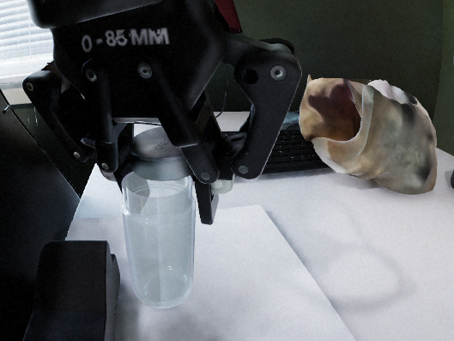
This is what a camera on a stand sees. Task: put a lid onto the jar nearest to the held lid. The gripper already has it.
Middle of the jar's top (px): (156, 180)
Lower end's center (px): (168, 160)
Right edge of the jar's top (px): (192, 179)
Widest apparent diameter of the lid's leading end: 76 px
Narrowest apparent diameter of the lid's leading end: 36 px
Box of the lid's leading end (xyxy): [131, 144, 206, 181]
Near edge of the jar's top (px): (156, 199)
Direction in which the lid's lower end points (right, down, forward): [0.09, 0.90, 0.42]
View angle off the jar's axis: 62 degrees
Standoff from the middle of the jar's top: 4.5 mm
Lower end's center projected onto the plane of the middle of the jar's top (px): (168, 167)
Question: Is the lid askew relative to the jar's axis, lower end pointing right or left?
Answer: Right
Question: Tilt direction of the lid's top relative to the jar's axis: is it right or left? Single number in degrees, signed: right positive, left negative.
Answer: -6
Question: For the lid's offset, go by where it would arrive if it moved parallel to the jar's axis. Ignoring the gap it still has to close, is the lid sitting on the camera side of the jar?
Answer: No
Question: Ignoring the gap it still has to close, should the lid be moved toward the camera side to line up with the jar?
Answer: Yes
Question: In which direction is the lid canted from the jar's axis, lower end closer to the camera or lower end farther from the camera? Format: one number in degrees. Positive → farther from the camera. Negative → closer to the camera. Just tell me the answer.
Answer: 5
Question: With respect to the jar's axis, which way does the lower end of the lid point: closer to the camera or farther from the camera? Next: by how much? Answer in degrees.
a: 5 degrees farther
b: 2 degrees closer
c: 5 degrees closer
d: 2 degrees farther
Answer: a
